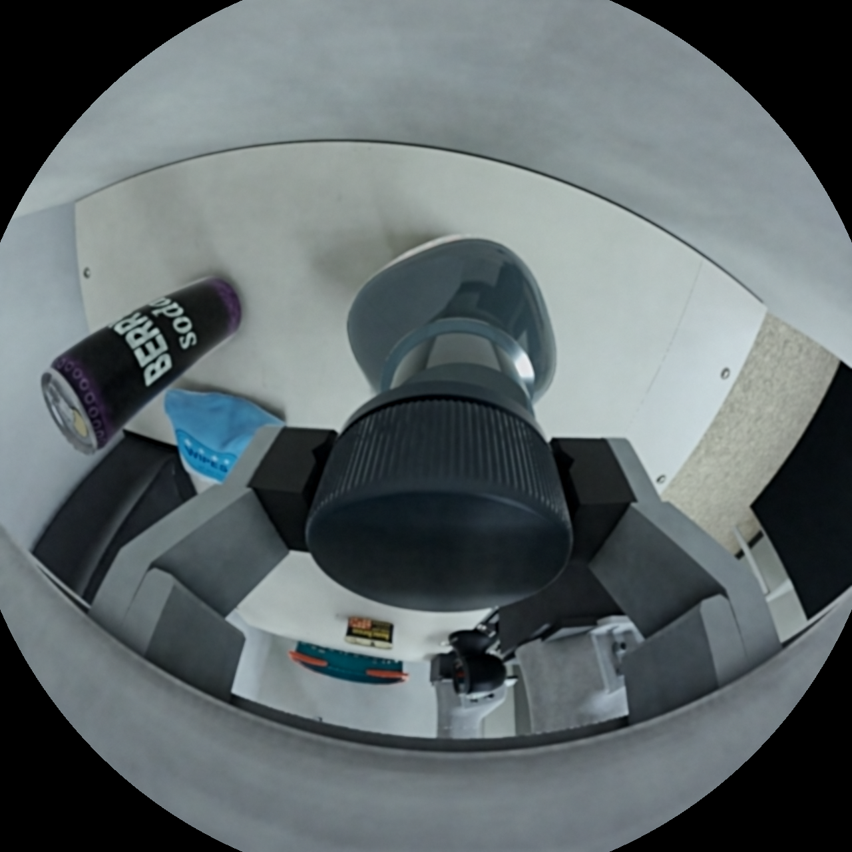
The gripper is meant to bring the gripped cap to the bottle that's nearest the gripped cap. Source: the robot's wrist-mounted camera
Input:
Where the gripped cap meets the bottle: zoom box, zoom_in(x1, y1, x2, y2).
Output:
zoom_in(270, 230, 650, 610)
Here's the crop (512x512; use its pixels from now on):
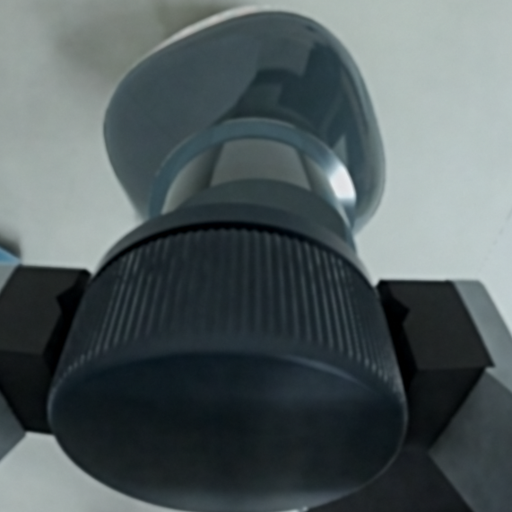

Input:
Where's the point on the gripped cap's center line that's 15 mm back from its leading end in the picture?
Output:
x=226, y=432

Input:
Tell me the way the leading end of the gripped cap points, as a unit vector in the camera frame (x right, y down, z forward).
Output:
[0.06, -0.62, 0.78]

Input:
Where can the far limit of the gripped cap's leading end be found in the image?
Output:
x=233, y=411

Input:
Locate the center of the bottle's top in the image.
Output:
x=254, y=275

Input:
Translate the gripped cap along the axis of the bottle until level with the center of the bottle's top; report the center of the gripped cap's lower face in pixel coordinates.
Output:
x=232, y=275

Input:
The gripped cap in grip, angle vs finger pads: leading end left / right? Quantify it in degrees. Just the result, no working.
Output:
0°

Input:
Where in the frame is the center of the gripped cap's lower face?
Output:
x=231, y=332

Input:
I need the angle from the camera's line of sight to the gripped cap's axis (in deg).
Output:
47°

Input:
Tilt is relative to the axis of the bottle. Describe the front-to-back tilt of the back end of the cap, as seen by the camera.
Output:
Leaning away from the camera

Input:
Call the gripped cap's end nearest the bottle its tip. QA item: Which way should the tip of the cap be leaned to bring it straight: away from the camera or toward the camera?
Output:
The tip should be leaned 2° away from the camera.

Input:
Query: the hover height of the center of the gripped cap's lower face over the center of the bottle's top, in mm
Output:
12 mm

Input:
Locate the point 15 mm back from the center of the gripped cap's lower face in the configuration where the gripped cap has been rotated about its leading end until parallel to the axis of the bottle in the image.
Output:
x=227, y=429
